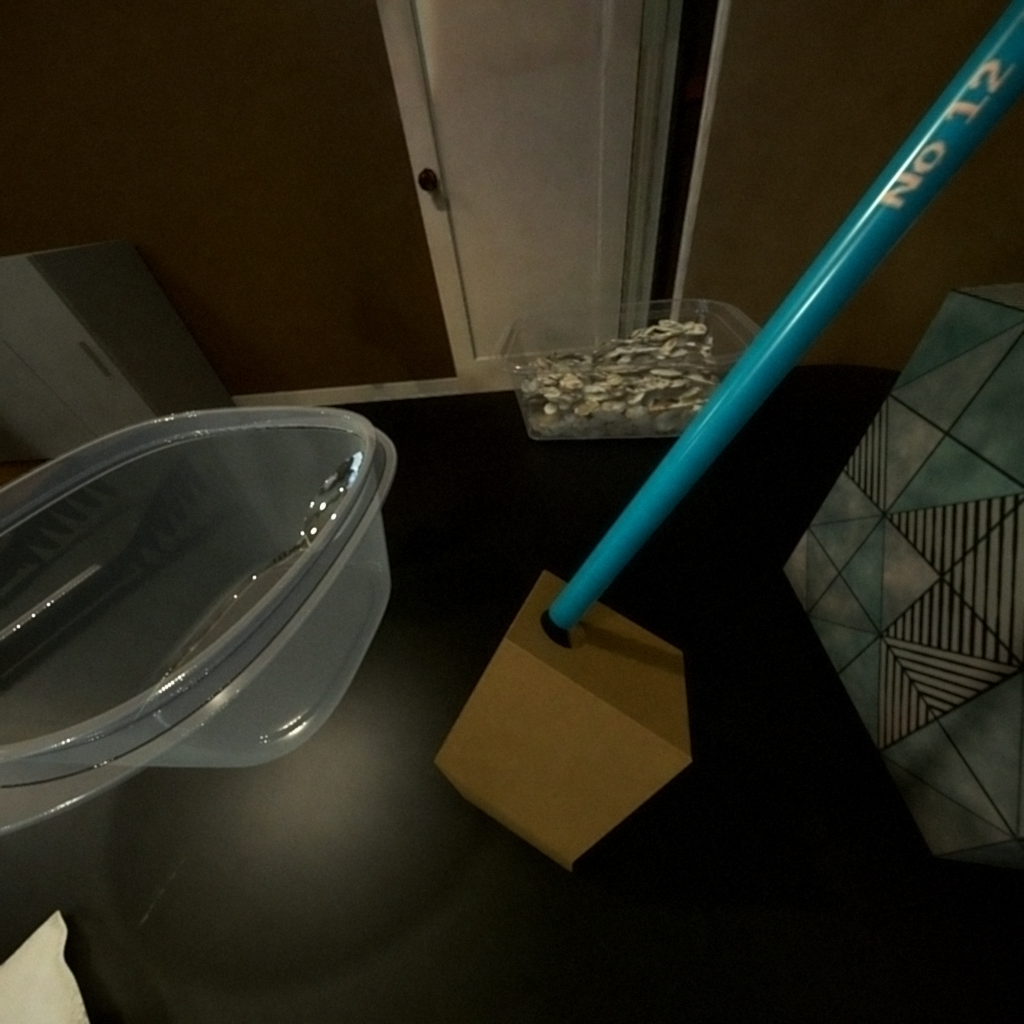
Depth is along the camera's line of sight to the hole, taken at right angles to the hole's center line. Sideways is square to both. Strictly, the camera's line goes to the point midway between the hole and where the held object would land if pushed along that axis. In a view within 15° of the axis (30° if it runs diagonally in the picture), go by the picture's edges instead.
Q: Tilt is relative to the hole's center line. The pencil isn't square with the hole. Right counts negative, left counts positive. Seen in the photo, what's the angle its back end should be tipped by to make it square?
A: 4.4°

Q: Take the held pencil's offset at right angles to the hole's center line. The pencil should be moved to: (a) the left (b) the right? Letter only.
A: b

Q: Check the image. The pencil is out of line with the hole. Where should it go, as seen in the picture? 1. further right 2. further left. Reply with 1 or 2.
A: 1

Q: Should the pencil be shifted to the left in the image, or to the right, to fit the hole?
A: It should be shifted to the right.
